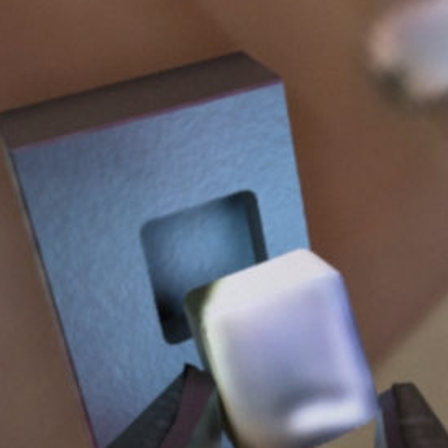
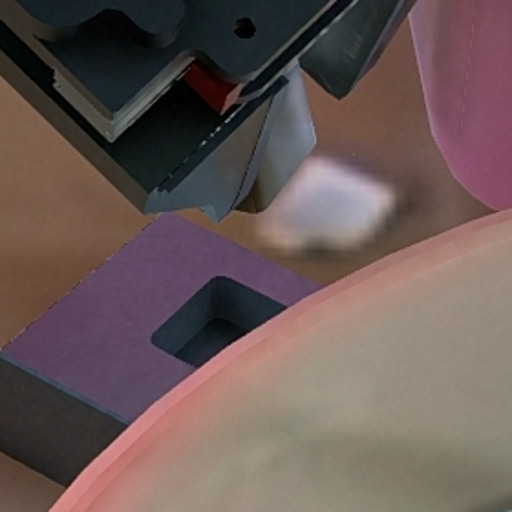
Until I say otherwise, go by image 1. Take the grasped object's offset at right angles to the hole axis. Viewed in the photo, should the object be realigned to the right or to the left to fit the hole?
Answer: Right

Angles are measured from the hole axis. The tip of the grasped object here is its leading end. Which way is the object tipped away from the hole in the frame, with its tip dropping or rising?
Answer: dropping

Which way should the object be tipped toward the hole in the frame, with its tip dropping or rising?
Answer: rising

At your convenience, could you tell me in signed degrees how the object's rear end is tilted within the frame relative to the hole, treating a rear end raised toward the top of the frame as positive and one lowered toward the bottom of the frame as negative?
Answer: +12°

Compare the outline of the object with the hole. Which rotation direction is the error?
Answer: Counterclockwise

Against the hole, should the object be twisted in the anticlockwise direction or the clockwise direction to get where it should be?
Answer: clockwise

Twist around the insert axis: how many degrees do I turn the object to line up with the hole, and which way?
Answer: 3°, clockwise

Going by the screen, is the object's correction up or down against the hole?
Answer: The correction is down on the screen.

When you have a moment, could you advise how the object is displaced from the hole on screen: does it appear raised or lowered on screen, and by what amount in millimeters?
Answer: Raised, 2.5 mm

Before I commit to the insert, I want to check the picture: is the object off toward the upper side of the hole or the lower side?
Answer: It's off toward the upper side in the picture.

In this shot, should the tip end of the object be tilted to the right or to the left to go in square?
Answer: It should be tilted to the left.

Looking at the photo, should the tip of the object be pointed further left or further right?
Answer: It should be pointed further left.
